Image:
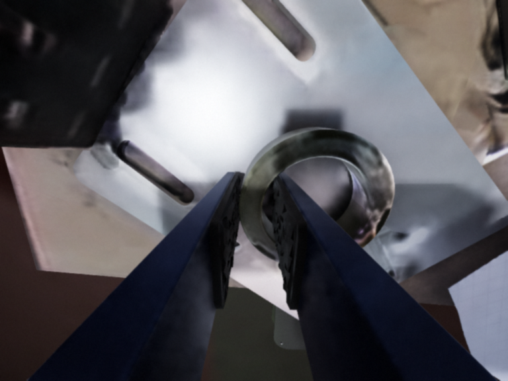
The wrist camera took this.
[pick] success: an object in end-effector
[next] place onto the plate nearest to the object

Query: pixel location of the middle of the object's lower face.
(306, 196)
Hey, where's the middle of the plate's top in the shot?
(296, 190)
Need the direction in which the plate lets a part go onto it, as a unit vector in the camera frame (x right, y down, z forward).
[0.00, -0.30, 0.95]
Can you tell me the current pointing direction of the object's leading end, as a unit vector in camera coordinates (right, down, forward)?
[0.00, -0.39, 0.92]
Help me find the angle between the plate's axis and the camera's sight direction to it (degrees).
22°
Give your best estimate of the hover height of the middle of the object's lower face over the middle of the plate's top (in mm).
5.3 mm
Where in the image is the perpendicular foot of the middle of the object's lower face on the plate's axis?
(299, 193)
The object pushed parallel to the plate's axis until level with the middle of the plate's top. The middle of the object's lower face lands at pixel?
(303, 193)
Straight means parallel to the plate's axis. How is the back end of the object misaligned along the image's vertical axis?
Tilted down
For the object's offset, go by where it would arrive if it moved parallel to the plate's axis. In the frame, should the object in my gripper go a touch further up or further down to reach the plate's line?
up
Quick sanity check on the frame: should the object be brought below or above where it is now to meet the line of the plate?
Above
